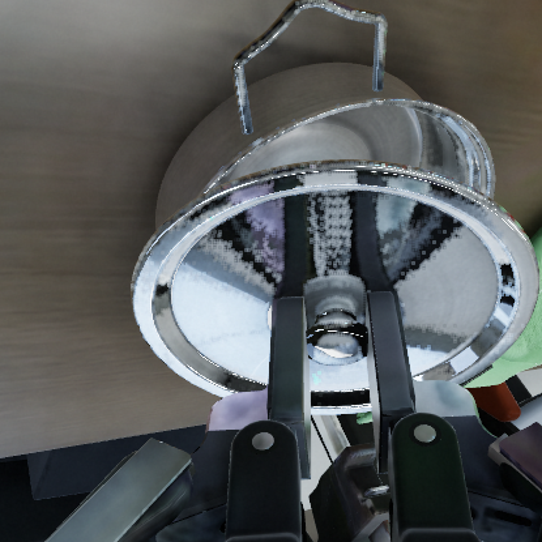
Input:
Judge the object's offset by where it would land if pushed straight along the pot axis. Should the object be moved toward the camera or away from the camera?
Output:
away from the camera

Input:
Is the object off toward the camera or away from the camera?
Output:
toward the camera

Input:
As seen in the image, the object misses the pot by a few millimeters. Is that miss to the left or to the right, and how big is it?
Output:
To the left, 7.4 mm

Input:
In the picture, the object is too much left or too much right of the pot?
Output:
Too much left

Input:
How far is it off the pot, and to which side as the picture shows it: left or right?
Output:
7.4 mm to the left

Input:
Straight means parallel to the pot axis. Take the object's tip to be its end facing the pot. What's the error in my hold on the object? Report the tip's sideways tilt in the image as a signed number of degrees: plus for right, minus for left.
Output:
20°

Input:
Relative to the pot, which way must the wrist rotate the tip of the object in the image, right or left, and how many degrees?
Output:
Left, 20 degrees
